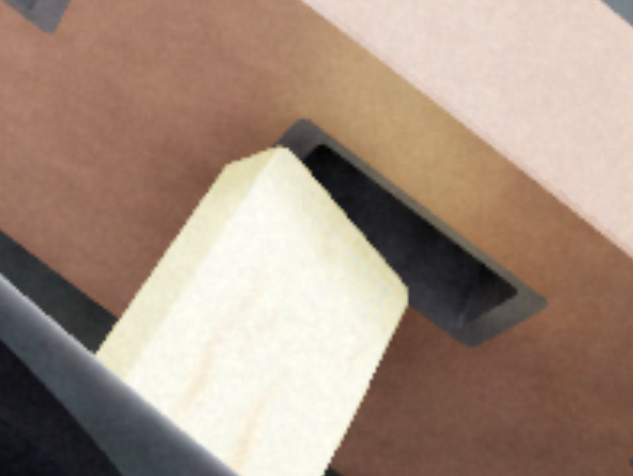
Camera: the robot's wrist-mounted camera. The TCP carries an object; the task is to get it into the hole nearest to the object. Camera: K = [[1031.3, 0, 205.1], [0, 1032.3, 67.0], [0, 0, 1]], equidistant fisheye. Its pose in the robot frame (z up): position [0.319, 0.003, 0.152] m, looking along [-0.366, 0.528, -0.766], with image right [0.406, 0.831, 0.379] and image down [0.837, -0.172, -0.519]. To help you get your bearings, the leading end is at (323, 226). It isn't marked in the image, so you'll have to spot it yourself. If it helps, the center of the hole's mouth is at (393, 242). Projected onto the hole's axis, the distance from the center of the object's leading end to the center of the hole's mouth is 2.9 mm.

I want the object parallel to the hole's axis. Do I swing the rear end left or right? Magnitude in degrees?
0°
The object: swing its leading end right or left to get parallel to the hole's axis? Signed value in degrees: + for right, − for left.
0
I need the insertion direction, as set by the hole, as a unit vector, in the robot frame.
[-0.56, 0.83, 0.00]
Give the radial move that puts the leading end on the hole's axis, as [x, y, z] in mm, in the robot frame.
[6.6, 4.4, 1.7]
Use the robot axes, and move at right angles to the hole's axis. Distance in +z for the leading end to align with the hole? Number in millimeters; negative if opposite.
+1.7
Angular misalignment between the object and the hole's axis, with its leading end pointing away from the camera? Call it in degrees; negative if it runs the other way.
0
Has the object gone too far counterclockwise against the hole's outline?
No
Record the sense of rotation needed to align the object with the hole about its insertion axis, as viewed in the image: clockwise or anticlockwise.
anticlockwise
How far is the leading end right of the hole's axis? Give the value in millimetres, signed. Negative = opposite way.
-8.1
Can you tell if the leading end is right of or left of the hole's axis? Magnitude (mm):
8.1 mm left
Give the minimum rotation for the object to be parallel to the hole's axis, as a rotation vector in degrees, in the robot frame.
[0, 0, 0]
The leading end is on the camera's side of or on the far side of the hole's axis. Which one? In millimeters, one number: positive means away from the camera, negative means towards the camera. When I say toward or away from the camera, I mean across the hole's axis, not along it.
-0.3
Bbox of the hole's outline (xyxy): [269, 141, 521, 330]
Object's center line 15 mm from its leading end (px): (266, 324)
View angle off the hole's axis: 53°
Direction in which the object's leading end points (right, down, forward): [0.47, -0.61, 0.64]
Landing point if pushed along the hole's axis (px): (333, 208)
